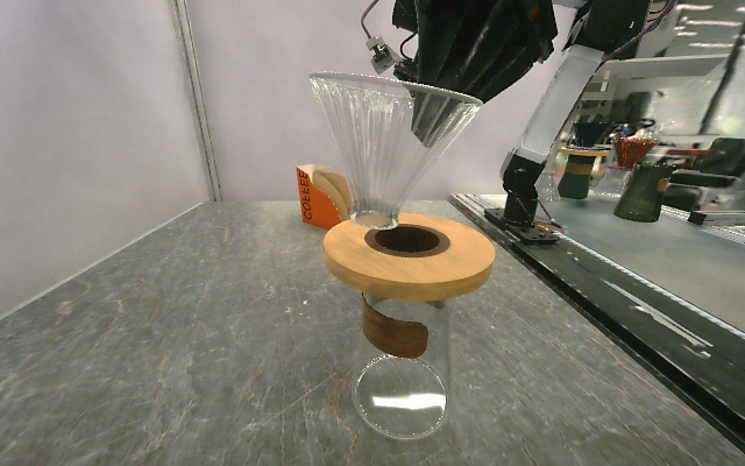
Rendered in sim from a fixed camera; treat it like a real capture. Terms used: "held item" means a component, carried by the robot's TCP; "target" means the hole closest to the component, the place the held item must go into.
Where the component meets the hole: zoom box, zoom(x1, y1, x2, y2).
zoom(250, 90, 510, 350)
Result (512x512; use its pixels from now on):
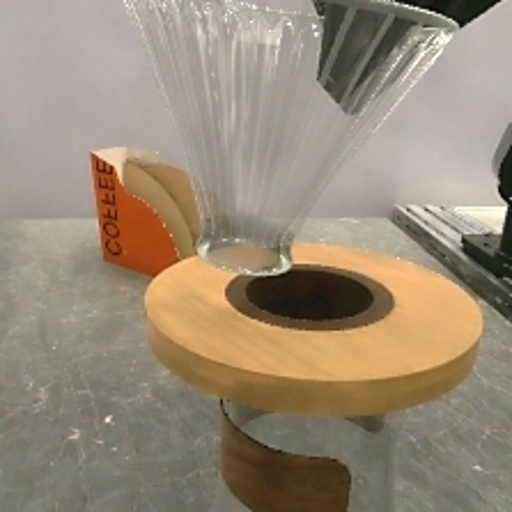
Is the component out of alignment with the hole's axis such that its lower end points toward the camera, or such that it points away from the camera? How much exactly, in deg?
1 degree away
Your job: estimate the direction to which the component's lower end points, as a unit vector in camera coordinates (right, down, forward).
[-0.15, 0.91, 0.39]
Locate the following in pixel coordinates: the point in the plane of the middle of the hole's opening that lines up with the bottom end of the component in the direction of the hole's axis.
[243, 301]
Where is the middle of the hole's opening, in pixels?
[308, 292]
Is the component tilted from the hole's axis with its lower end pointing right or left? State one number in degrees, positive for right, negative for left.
-8
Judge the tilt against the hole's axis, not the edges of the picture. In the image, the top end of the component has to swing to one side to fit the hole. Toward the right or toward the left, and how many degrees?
Toward the left, 8°
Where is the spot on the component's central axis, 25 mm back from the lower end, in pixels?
[255, 185]
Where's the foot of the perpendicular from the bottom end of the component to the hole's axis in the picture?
[311, 249]
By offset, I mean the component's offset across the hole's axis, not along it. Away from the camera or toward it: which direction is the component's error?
Toward the camera.
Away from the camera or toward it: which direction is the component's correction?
Away from the camera.
